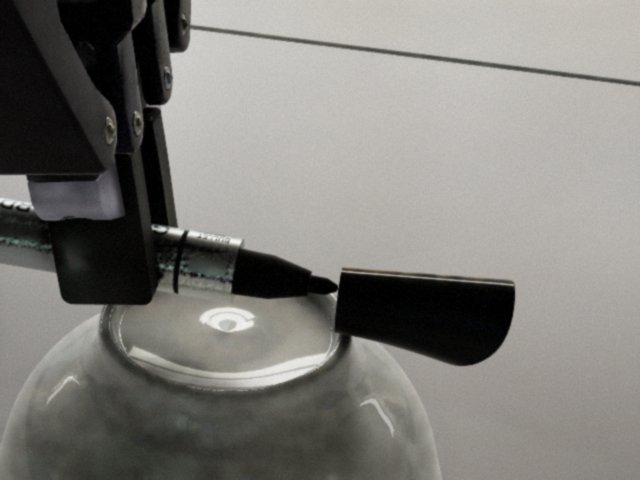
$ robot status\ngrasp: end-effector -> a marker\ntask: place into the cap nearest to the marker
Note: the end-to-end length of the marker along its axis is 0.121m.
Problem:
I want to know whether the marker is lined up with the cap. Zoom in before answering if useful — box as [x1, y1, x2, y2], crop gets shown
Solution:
[220, 210, 360, 350]
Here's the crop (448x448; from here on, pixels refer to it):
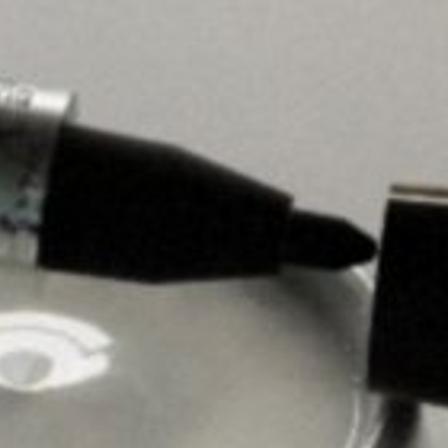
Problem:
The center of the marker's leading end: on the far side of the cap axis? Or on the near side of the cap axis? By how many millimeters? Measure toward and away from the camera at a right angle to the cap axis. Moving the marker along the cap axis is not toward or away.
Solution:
Can't tell exactly from this view: somewhere between 5.0 mm to the near side and 15.0 mm to the far side. A closer look or another angle would help.
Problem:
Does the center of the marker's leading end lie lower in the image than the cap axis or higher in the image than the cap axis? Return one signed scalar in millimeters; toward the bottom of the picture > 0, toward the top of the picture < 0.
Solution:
-2.6
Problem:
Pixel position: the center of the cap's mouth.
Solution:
x=379, y=287
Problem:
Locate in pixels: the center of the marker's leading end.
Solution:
x=378, y=251
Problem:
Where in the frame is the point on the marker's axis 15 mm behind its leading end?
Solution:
x=175, y=216
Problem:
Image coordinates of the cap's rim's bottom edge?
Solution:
x=369, y=380
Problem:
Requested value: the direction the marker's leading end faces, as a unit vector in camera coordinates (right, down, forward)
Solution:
[0.99, 0.17, -0.04]
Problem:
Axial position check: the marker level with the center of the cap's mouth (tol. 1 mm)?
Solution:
Yes
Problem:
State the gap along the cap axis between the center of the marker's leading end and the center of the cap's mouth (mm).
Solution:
0.3
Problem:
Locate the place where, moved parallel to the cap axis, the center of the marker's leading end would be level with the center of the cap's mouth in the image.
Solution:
x=382, y=252
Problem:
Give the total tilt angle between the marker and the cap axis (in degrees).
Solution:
4
